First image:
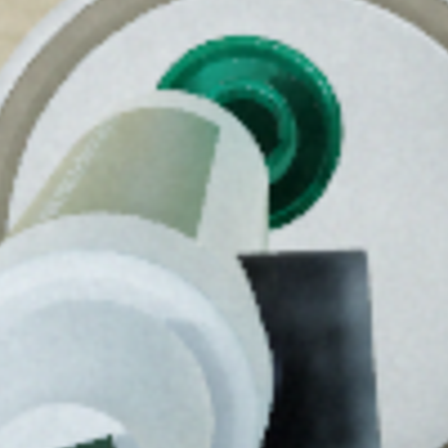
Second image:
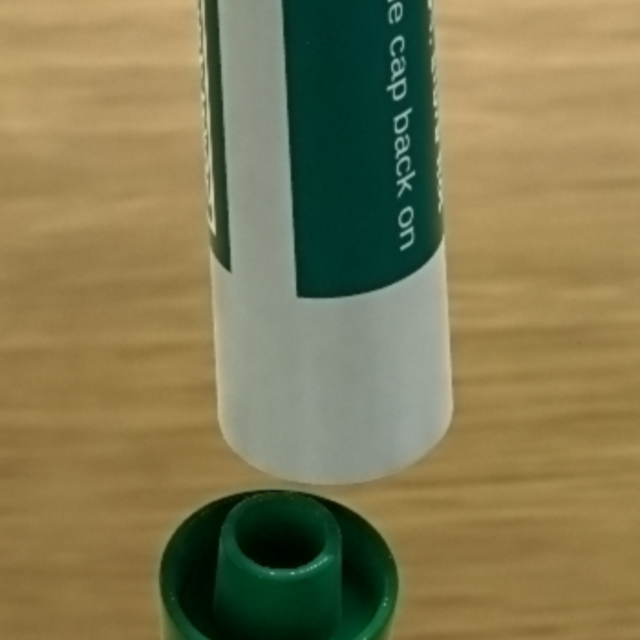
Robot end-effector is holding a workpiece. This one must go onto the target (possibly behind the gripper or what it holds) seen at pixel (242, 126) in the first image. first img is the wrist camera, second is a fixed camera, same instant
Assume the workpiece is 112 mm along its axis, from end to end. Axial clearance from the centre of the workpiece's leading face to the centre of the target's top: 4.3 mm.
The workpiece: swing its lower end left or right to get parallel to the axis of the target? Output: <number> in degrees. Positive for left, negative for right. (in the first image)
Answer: 0

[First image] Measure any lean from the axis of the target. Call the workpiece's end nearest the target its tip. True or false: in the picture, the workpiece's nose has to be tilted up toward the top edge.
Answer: False

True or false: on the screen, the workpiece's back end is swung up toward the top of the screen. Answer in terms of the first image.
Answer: False

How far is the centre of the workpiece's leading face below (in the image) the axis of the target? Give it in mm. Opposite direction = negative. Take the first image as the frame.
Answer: 6.3

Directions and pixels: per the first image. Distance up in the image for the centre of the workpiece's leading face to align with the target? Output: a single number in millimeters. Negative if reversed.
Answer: 6.3

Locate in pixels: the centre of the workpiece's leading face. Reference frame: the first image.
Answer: (166, 192)

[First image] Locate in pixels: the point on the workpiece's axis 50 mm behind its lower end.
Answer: (136, 279)

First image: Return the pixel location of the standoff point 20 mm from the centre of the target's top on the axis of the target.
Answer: (239, 97)

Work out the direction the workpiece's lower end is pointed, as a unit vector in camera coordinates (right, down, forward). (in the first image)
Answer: [0.05, -0.05, 1.00]

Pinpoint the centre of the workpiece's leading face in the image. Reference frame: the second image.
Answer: (336, 417)

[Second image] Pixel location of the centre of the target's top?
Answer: (280, 533)

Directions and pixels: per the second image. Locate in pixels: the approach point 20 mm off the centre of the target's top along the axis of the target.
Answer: (289, 356)

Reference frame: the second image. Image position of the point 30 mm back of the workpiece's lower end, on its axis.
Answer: (319, 97)

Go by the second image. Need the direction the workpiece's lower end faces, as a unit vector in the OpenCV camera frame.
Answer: [0.02, 0.83, 0.56]

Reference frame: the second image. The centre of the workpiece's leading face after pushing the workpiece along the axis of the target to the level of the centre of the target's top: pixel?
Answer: (333, 454)

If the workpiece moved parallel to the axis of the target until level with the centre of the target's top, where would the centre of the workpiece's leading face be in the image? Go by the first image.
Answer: (168, 196)

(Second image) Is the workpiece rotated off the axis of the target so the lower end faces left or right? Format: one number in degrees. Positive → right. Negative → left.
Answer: 5
